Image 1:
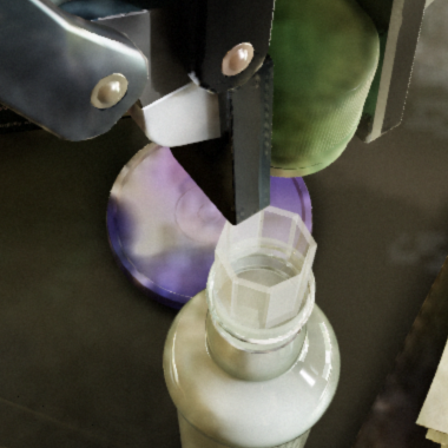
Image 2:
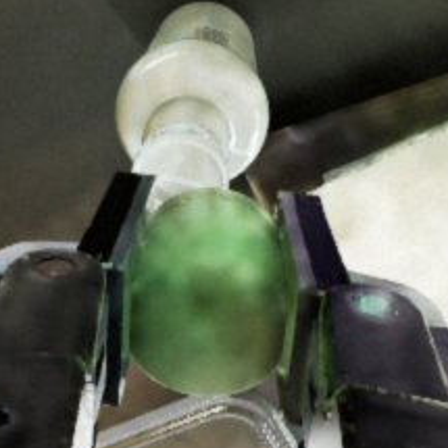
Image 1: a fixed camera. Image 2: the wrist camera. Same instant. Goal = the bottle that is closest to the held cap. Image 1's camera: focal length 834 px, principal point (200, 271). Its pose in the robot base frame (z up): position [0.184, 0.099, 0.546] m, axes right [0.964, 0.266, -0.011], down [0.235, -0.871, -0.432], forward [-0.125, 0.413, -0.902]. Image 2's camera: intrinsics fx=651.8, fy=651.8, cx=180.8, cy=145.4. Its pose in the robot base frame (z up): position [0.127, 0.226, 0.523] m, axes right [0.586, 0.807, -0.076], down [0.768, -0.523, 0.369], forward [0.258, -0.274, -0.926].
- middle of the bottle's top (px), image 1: (266, 247)
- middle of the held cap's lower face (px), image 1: (283, 116)
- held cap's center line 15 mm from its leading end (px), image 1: (294, 67)
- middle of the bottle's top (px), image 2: (172, 216)
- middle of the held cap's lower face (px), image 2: (211, 247)
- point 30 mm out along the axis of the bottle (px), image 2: (158, 294)
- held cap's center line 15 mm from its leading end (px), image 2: (206, 303)
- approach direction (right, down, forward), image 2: [0.08, -0.37, 0.93]
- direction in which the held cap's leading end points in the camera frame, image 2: [0.09, -0.44, 0.89]
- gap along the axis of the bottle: 27.3 mm
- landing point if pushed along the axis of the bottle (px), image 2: (215, 182)
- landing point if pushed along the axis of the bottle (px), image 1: (273, 194)
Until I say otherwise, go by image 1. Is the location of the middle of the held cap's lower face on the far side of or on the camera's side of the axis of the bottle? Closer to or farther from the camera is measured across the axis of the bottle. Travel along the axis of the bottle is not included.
far side
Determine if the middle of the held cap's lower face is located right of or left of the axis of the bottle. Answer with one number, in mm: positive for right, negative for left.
0.1
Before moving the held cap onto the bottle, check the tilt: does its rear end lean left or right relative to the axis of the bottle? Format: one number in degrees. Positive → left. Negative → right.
-3
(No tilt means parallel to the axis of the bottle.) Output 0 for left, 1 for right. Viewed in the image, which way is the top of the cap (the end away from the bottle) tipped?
1
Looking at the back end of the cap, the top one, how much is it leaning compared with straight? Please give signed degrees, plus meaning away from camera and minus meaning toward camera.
-4°
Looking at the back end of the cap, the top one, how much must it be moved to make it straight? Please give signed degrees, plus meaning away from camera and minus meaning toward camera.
+4°
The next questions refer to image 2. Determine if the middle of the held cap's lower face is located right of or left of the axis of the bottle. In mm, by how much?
8.3 mm right
